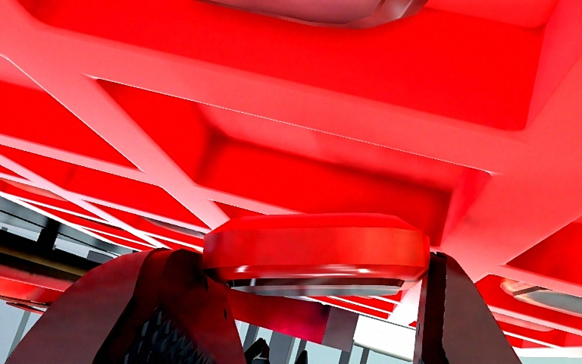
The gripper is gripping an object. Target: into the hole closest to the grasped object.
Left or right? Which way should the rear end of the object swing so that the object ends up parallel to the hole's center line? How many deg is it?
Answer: 15.7° left

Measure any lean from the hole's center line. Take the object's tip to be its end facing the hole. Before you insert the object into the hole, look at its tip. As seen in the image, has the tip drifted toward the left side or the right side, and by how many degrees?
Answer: The left side, 15.7 degrees

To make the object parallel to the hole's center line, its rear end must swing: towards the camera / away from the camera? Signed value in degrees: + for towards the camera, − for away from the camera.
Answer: +0.5

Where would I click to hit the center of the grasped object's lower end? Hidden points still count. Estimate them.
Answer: (320, 231)

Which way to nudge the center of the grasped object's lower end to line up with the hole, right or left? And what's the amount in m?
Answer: 0.0050 m left

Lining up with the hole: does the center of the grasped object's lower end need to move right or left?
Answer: left

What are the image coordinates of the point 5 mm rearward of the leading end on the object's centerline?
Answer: (320, 262)

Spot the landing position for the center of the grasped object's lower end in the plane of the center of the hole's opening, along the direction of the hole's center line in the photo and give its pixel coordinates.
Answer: (331, 190)

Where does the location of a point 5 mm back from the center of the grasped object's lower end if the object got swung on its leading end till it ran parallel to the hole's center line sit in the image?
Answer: (311, 261)

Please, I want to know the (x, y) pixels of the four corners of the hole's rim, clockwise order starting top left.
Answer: (90, 78), (501, 173), (439, 249), (194, 186)

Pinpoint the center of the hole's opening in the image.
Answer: (302, 181)

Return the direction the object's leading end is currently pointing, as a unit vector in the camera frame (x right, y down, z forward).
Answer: [0.00, -0.97, 0.23]

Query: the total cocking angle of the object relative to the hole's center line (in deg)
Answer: 15.7
